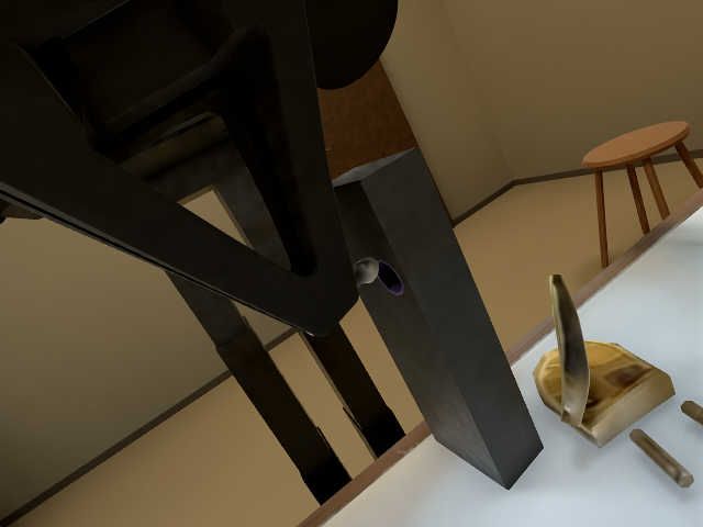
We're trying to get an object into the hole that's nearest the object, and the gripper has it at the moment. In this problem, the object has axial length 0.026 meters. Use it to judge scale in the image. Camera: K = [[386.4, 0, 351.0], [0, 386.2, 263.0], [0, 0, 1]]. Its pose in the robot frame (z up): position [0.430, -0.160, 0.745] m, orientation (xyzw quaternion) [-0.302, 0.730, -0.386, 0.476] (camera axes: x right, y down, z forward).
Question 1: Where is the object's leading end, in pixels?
(373, 262)

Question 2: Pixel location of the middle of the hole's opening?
(388, 277)

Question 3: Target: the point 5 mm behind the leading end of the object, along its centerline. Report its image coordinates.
(362, 274)

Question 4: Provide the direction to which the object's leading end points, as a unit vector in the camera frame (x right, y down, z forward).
[0.61, -0.63, 0.48]

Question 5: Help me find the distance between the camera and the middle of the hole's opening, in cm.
11.1 cm

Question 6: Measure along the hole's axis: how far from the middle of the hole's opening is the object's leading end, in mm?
2.7 mm

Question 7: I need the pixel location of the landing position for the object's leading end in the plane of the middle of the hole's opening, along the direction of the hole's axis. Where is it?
(380, 257)

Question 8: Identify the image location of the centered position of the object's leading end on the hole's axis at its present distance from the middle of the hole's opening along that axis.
(381, 282)

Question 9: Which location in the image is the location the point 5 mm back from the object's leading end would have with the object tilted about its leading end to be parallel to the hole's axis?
(359, 272)

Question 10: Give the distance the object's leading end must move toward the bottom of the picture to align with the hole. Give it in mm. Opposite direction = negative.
6.0

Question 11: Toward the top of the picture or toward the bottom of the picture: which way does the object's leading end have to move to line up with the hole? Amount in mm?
Down, 6.0 mm

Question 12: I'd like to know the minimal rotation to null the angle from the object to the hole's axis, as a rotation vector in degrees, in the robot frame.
[8, 1, -10]

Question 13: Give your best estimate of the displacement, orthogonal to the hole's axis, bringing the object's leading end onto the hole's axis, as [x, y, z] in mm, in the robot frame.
[1.3, 0.1, -6.8]

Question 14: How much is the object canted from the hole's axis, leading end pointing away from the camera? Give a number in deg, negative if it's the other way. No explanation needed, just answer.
7

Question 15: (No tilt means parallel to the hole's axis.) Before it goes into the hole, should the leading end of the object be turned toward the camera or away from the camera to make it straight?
toward

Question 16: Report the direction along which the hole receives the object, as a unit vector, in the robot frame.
[0.11, -0.99, 0.00]

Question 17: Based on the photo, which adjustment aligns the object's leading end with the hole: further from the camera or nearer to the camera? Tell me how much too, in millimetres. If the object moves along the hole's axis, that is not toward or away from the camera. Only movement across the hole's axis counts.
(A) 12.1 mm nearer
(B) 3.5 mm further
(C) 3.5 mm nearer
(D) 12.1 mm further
B

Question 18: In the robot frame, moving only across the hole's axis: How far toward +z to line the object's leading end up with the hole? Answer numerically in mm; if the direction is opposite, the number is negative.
-6.8

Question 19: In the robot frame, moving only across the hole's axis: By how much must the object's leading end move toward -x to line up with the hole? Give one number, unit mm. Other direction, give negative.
-1.3

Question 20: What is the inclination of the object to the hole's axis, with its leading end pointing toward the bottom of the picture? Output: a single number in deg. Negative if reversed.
-11

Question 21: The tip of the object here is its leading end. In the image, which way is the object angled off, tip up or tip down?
Tip up
